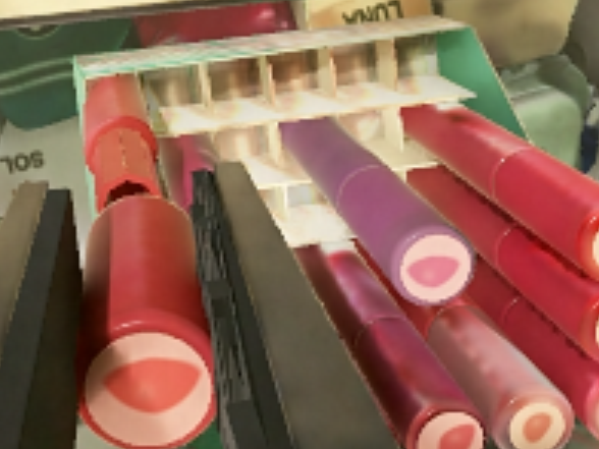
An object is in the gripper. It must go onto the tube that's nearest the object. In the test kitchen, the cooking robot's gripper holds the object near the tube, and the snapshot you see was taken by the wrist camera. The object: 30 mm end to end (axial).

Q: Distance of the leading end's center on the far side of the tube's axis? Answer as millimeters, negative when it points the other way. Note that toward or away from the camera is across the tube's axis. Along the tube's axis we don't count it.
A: -5.9

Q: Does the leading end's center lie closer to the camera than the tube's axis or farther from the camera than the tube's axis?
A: closer

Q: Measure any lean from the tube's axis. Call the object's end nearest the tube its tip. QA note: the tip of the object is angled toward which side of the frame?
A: Right

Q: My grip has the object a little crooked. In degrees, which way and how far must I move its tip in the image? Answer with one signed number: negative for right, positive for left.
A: 4°
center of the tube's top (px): (130, 205)
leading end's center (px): (142, 246)
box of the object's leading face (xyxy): [86, 193, 198, 297]
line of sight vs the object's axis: 29°
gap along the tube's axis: 26.4 mm
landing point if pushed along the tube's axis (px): (130, 175)
